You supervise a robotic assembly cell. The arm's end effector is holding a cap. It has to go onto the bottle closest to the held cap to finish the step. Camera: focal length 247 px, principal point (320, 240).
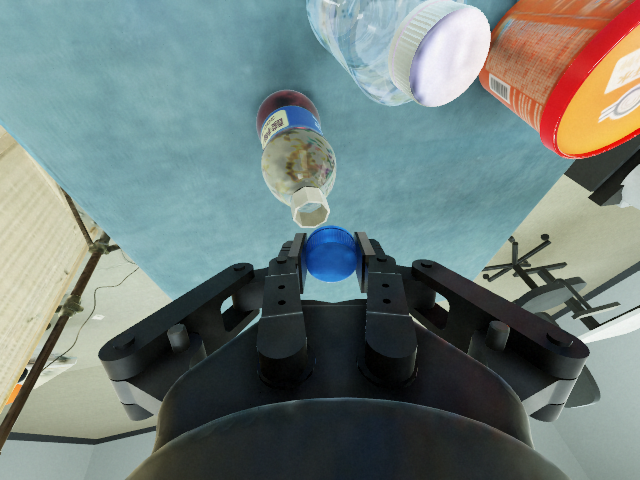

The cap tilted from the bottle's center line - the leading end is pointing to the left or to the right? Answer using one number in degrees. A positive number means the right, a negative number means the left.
7.7
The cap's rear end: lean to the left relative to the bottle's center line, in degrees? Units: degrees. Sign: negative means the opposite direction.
7.7
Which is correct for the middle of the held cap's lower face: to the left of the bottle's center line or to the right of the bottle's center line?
Right
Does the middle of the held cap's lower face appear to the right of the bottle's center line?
Yes
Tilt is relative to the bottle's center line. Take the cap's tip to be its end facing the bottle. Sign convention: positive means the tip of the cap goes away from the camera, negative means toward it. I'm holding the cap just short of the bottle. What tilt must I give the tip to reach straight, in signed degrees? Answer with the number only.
-18.8
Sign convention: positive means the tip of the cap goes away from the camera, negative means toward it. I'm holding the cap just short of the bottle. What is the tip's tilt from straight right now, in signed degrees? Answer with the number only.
18.8
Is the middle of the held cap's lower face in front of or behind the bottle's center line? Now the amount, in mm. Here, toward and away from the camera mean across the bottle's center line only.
8.3 mm behind
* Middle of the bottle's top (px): (311, 215)
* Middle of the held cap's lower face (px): (330, 246)
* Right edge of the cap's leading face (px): (354, 241)
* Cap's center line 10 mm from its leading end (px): (331, 255)
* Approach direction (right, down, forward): [-0.19, -0.74, 0.65]
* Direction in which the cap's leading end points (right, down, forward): [0.01, -0.53, 0.85]
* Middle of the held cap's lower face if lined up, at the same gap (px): (318, 241)
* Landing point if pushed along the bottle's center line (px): (323, 221)
